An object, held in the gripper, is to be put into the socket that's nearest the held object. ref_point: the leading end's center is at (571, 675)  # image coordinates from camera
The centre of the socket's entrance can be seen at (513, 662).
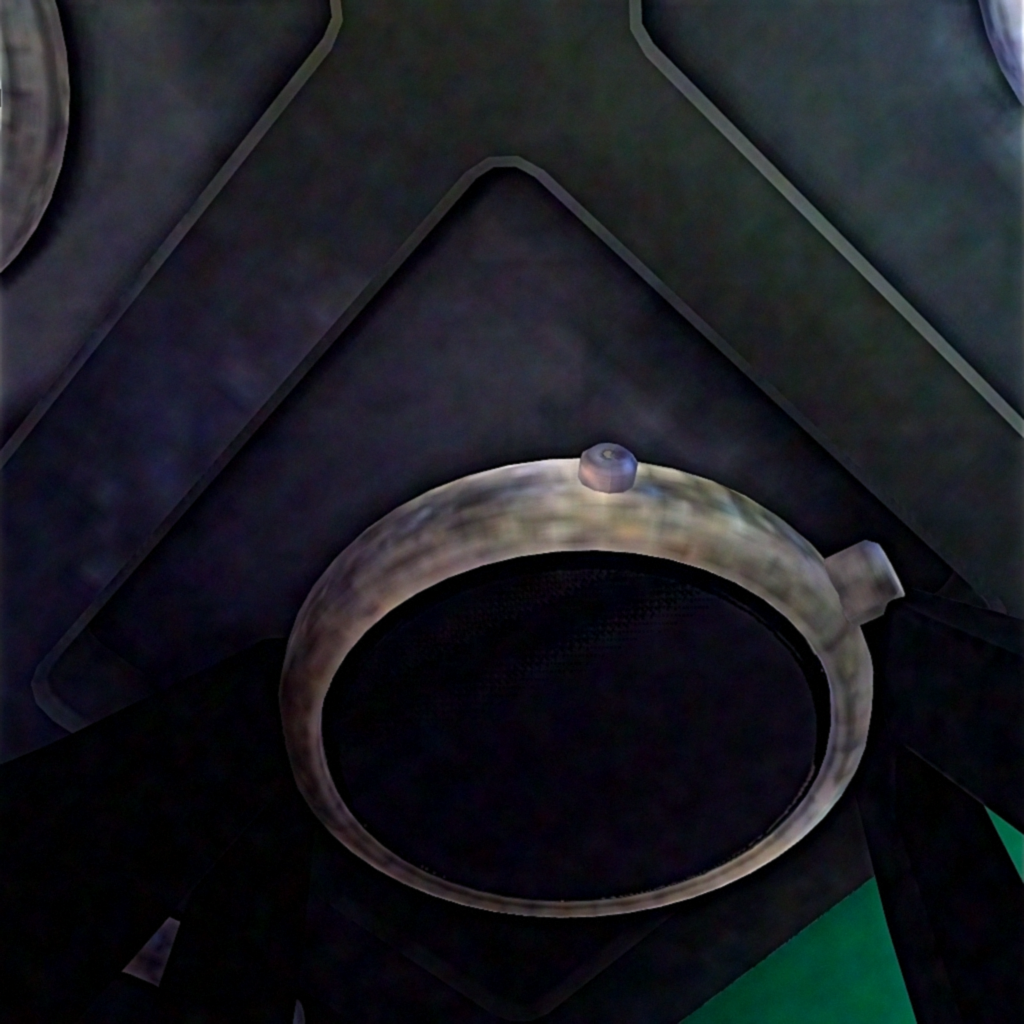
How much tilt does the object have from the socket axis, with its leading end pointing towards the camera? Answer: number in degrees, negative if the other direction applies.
12
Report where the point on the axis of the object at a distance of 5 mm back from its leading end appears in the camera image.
(574, 721)
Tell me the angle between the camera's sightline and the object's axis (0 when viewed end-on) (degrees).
45
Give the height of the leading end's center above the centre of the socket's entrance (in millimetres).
8.6
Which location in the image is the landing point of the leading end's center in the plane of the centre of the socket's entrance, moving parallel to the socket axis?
(567, 622)
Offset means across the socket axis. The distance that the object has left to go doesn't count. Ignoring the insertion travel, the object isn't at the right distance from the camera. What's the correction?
Move it farther from the camera.
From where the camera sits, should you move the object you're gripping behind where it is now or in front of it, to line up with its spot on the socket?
Behind
